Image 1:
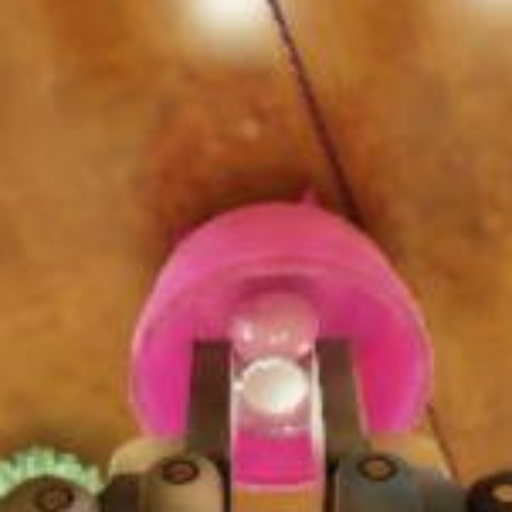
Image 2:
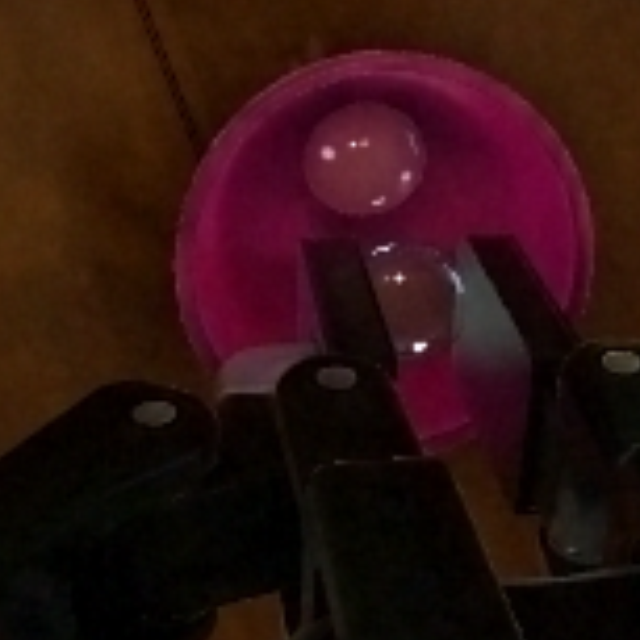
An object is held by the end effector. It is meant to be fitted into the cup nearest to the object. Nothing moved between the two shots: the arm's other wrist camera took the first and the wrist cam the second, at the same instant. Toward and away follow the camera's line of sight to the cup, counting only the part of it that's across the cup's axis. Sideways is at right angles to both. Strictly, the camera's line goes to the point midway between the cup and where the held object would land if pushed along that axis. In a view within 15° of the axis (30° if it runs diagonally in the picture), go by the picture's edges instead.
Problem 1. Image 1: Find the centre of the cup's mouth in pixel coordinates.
(281, 389)
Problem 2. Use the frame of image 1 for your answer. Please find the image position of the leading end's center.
(275, 386)
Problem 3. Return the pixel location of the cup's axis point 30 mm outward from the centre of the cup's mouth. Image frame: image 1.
(291, 506)
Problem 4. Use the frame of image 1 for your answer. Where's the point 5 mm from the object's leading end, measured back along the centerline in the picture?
(275, 400)
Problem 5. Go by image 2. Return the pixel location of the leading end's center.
(400, 292)
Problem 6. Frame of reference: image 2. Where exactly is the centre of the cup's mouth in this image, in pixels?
(389, 267)
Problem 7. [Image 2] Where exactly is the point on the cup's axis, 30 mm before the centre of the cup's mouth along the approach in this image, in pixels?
(422, 337)
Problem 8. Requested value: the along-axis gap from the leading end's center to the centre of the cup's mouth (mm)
2.3
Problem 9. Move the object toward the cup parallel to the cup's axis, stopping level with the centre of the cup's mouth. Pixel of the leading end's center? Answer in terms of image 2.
(397, 287)
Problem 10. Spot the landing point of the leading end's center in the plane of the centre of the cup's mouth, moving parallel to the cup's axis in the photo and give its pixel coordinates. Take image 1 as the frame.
(274, 378)
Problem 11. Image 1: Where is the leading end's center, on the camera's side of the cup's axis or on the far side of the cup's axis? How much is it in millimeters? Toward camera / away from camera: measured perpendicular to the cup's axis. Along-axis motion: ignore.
2.9 mm to the camera's side
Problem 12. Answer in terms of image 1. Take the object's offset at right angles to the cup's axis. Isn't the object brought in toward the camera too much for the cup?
Yes
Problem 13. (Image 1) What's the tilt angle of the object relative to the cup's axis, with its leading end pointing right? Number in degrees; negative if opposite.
2
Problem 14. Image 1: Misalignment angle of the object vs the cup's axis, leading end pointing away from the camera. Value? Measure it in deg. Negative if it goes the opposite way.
12
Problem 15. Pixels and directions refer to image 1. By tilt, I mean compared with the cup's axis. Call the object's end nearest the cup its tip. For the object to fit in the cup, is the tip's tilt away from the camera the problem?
Yes
